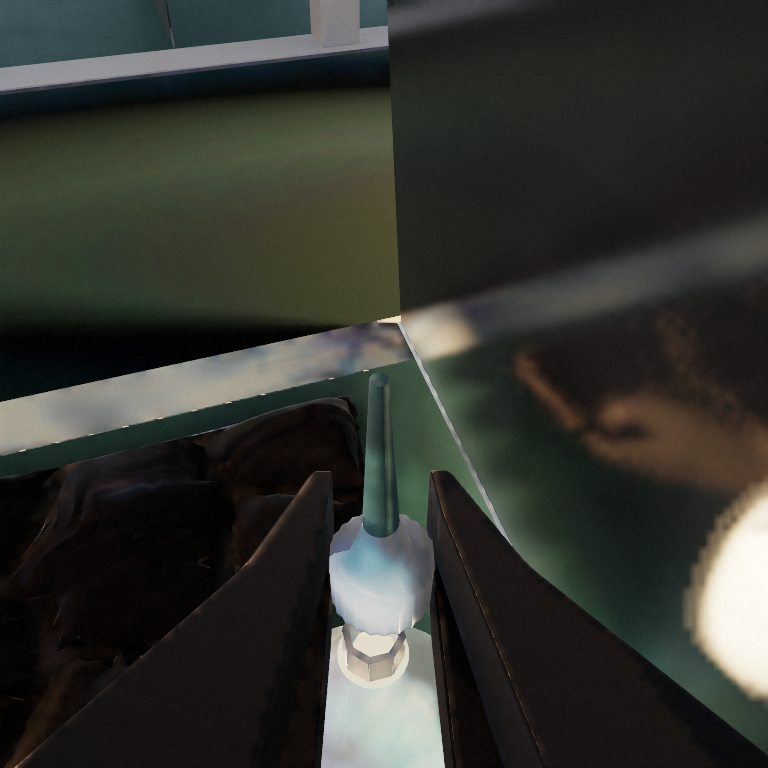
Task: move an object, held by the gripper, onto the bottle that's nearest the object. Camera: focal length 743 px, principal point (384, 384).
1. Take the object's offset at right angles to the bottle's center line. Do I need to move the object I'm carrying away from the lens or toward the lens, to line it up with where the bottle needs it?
I need to move it away from the lens.
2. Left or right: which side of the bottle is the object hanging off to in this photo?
right
